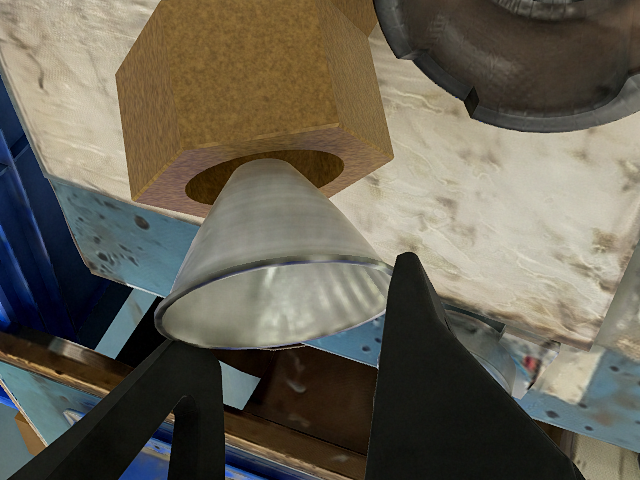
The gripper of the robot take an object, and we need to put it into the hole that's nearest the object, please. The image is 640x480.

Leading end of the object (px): (263,175)
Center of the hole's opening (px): (265,180)
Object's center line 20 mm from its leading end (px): (275,260)
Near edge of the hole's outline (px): (260,152)
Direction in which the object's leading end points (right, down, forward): [-0.16, -0.90, 0.41]
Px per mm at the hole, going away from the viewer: 1.3
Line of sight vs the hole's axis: 72°
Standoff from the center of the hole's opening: 2 mm
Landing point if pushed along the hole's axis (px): (261,165)

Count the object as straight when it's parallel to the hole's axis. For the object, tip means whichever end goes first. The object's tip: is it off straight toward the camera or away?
Away, by 12°.

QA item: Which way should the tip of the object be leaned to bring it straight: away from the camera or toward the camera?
The tip should be leaned 12° toward the camera.

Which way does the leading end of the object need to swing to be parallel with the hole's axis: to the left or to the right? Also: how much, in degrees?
Left, 1°

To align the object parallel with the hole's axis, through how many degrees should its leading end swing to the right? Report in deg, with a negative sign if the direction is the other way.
-1

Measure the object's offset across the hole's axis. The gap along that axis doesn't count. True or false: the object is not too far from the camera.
True
